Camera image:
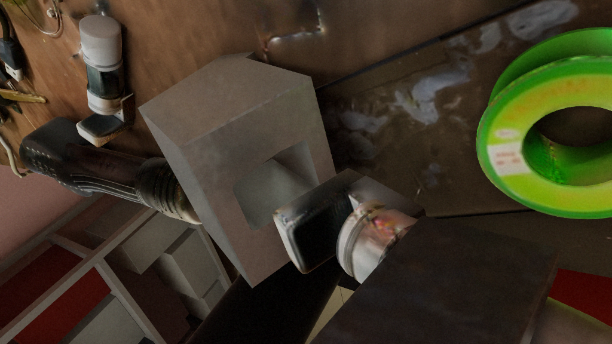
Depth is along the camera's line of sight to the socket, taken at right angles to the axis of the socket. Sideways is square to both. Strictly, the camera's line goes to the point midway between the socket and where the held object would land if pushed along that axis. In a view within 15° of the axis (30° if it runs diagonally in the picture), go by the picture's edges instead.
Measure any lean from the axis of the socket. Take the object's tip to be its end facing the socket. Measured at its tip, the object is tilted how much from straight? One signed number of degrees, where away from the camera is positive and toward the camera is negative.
+6°
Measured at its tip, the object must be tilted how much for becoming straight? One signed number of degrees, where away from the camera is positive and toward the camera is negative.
-6°
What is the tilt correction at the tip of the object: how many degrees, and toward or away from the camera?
6° toward the camera
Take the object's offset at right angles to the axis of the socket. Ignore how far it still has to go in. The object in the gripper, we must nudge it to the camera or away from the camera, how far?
Away from the camera, 3 mm.
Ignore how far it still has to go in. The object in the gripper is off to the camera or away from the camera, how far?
To the camera, 3 mm.
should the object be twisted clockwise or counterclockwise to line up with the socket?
counterclockwise
